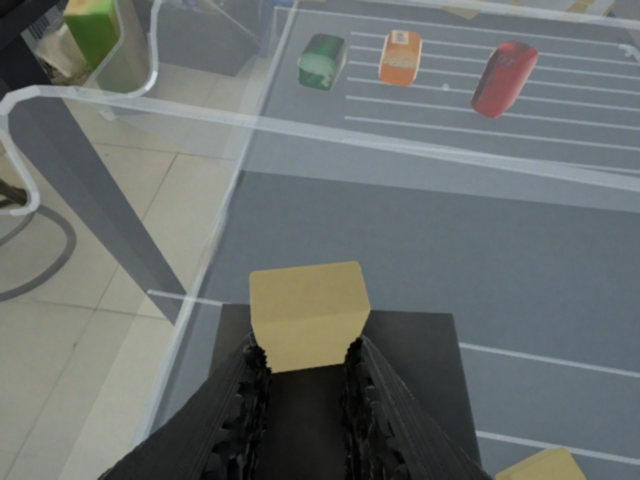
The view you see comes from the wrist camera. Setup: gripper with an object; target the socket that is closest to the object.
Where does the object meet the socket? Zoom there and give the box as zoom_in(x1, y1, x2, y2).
zoom_in(220, 220, 420, 420)
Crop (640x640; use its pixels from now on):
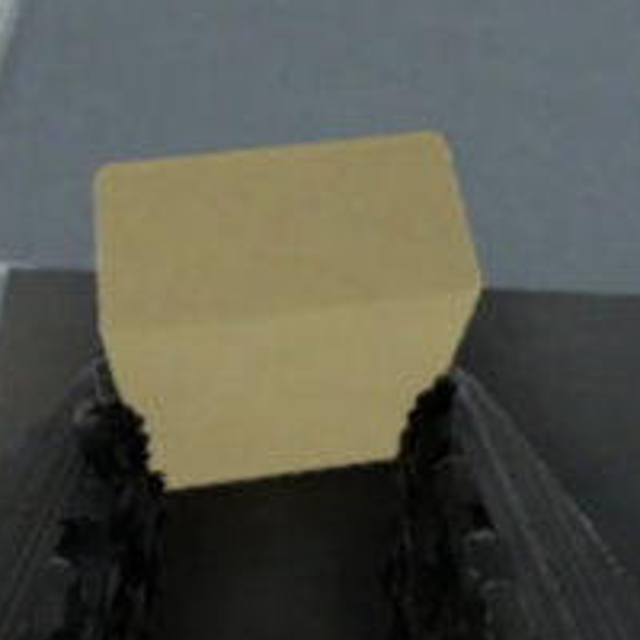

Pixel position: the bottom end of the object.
[272, 407]

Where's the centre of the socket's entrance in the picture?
[281, 400]

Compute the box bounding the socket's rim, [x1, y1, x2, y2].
[134, 321, 419, 486]

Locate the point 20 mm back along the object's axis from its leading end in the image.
[278, 308]

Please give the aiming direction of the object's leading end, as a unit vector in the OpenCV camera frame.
[-0.05, 0.57, 0.82]

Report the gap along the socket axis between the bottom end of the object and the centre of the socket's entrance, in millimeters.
4.6

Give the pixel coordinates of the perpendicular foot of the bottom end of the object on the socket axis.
[281, 382]

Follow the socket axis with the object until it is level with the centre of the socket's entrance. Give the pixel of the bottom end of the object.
[272, 424]

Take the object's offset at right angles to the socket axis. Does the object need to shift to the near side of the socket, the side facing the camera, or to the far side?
far

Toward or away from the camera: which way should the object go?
Away from the camera

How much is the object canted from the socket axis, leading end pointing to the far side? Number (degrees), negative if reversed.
-0.9

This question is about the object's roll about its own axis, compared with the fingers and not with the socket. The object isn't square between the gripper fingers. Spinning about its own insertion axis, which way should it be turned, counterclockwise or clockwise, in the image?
clockwise

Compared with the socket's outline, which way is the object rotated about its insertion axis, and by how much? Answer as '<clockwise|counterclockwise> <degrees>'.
counterclockwise 10.3
